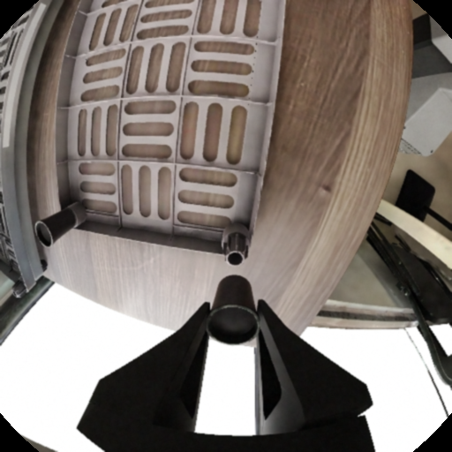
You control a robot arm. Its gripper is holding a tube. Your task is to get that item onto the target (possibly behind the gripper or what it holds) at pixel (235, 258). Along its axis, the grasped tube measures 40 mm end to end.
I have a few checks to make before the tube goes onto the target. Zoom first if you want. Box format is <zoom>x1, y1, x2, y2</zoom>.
<zoom>160, 210, 320, 370</zoom>
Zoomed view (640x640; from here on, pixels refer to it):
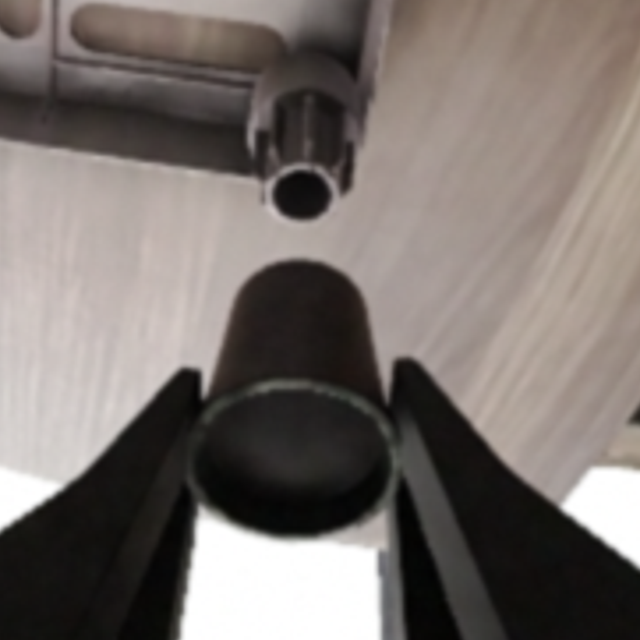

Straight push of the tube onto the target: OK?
No. Swing the tube's tail end 13° to the far side, pivoting on its leading end. Move the tube 8 mm to the near side. Then guide it straight on.
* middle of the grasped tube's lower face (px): (299, 315)
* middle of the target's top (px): (301, 195)
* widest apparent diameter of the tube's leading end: 135 px
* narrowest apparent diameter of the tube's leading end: 116 px
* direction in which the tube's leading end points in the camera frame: [0.06, -0.20, 0.98]
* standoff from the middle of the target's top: 25 mm
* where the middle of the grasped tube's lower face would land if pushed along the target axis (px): (302, 229)
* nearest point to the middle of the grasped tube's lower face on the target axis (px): (298, 279)
